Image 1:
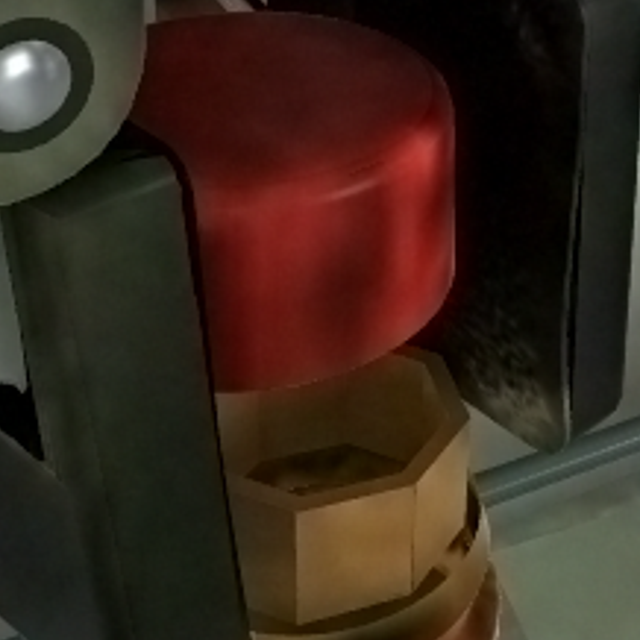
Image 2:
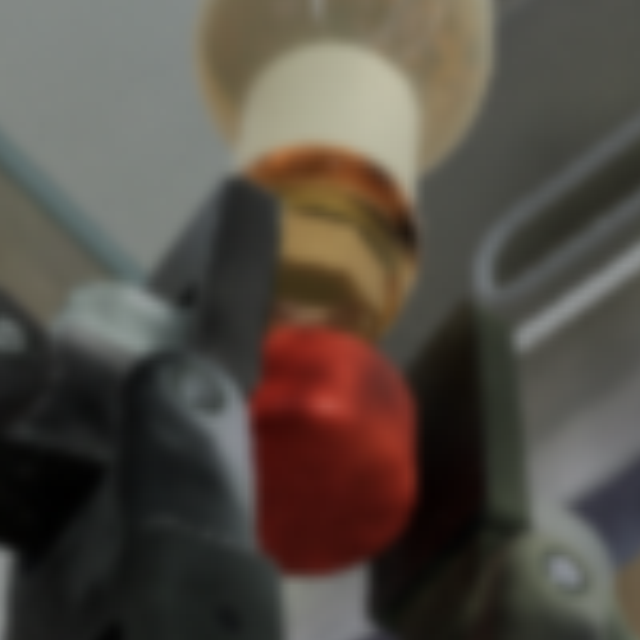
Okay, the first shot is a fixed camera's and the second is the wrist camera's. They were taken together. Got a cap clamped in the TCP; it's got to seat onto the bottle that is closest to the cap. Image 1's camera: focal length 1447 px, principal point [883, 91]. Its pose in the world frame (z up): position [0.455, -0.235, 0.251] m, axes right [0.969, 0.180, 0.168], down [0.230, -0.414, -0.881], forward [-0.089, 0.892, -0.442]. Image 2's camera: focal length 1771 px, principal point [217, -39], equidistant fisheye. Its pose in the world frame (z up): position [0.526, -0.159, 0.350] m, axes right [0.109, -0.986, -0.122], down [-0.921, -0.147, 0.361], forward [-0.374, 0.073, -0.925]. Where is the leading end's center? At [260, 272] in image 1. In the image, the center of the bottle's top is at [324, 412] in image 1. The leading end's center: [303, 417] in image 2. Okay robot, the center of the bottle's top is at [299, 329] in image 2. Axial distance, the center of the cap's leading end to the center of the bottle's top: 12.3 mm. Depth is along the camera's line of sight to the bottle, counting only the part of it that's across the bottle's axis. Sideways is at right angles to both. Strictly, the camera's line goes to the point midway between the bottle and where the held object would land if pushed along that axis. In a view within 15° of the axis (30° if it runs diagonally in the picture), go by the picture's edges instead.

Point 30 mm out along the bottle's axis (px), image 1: [323, 30]
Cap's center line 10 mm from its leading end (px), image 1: [250, 142]
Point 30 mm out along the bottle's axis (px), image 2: [274, 489]
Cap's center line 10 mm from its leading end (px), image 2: [298, 474]
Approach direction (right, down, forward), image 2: [0.12, -0.36, 0.92]
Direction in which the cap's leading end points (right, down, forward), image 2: [0.10, -0.39, 0.92]
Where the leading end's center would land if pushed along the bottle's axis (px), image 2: [312, 355]
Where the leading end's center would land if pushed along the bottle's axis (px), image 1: [264, 418]
